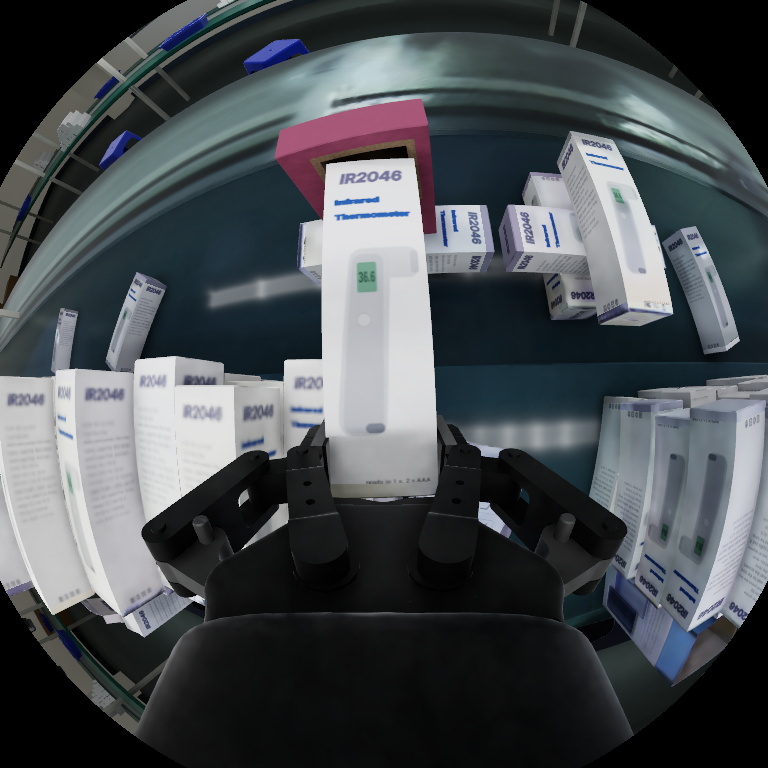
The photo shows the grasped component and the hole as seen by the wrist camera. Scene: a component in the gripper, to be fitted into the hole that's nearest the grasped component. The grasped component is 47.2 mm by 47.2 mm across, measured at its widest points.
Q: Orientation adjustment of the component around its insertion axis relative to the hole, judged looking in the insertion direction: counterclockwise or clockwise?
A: counterclockwise
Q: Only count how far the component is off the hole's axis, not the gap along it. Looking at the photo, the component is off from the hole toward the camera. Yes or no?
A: No
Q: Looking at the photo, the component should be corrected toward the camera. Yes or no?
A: Yes
